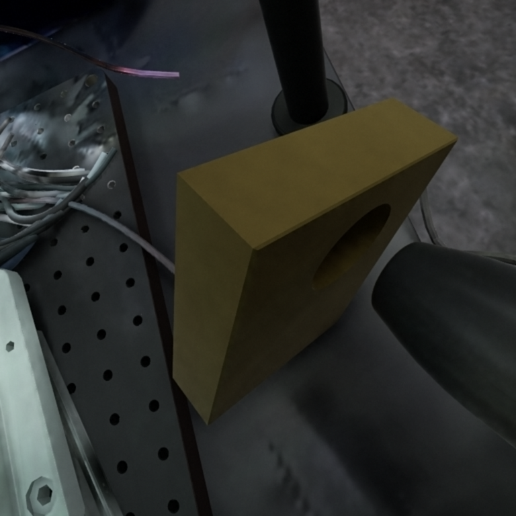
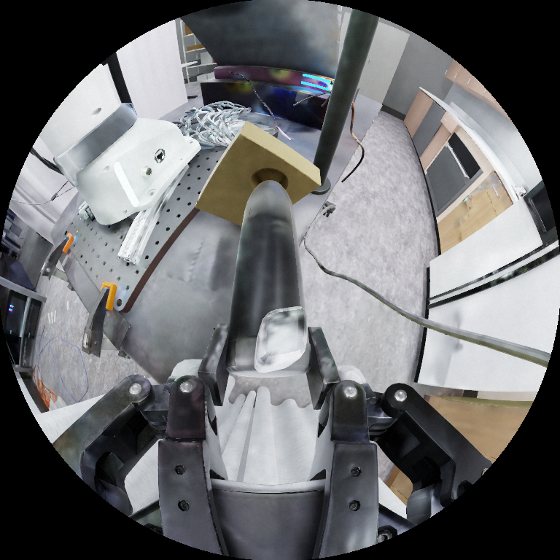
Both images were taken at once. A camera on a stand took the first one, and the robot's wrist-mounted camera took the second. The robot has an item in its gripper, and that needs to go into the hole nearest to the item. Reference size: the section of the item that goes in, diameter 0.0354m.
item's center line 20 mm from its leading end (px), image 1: (454, 312)
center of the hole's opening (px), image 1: (351, 249)
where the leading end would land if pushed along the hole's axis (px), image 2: (271, 179)
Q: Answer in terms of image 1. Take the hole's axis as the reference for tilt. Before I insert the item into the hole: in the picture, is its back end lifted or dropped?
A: Lifted
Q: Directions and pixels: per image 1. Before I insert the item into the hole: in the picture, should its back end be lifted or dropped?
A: Dropped
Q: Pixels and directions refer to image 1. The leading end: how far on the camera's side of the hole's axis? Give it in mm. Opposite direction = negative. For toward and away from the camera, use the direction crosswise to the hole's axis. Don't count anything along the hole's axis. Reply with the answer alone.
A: 4
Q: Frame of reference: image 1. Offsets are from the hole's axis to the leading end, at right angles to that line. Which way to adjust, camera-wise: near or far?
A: Far.
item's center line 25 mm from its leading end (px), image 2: (269, 206)
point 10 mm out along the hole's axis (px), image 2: (268, 189)
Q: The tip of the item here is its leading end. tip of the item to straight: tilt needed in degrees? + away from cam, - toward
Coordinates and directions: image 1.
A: -13°
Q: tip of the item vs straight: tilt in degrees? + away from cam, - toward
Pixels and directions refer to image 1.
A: +13°
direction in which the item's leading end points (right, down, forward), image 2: [-0.03, -0.83, 0.55]
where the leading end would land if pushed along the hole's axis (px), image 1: (355, 241)
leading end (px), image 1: (394, 274)
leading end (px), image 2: (269, 191)
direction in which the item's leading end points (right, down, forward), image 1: [-0.62, -0.50, 0.61]
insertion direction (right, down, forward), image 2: [0.06, -0.94, 0.33]
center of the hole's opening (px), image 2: (269, 182)
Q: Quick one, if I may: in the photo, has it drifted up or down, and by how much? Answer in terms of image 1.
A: Up, 3 mm
